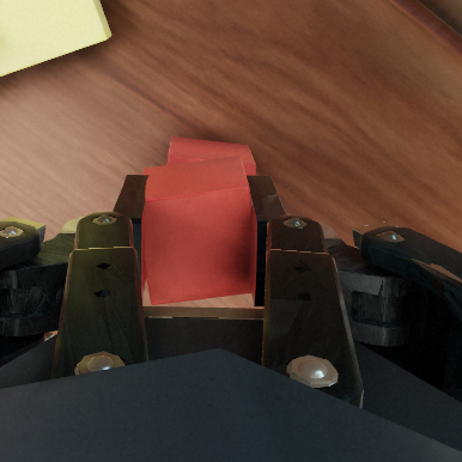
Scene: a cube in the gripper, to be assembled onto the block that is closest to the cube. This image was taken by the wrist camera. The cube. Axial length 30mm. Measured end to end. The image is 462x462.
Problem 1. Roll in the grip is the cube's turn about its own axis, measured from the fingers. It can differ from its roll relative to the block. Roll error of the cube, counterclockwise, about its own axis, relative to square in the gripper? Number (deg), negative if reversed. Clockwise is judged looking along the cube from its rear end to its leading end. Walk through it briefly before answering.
Across its leading end, its midline runs from [150, 213] to [246, 200]
Square in the fingers, that would run from [150, 205] to [247, 207]
So it's rolled about 9° counterclockwise
Final answer: 9

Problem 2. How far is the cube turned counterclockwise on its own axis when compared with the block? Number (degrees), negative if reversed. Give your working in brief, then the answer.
Across its leading end, its midline runs from [150, 213] to [246, 200]
Matched to the block, that would run from [150, 200] to [246, 212]
So it's rolled about 15° counterclockwise
Final answer: 15

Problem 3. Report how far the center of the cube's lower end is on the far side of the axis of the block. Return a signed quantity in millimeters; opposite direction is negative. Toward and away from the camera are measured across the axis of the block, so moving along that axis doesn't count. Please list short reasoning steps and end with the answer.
Leading end at [198, 206], block at [206, 204]
Gap along the axis ≈ 10.9 mm
Pushed straight on, it lands at [198, 195]
Its miss has a component of 9.8 px towards the camera
Scale that way ≈ 2.98 px/mm
Offset = 9.8 / 2.98 = 3.3 mm
Final answer: -3.3
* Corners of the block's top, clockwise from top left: [167, 154], [257, 165], [244, 253], [156, 242]
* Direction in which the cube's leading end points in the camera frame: [0.01, -0.19, 0.98]
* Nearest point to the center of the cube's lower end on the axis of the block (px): [207, 216]
